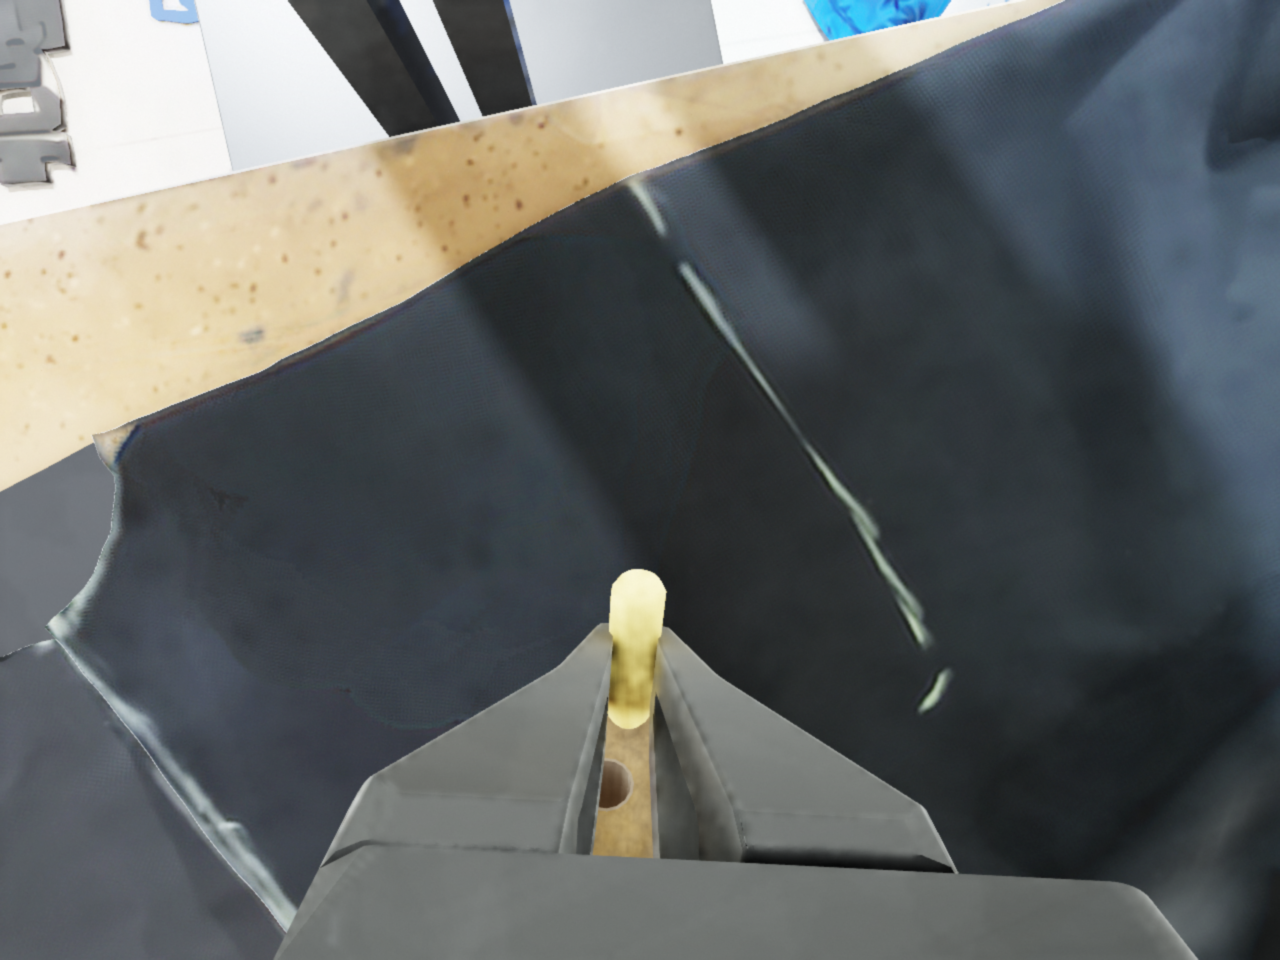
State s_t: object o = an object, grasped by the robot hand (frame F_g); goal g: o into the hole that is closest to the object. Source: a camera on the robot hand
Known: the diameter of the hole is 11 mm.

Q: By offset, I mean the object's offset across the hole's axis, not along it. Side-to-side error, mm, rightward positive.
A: 4 mm
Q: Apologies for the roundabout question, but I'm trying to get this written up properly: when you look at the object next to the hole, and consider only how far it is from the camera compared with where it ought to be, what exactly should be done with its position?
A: Move it closer to the camera
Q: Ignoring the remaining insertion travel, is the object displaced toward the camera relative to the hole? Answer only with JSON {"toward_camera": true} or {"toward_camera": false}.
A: {"toward_camera": false}
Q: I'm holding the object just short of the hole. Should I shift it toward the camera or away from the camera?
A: I should shift it toward the camera.
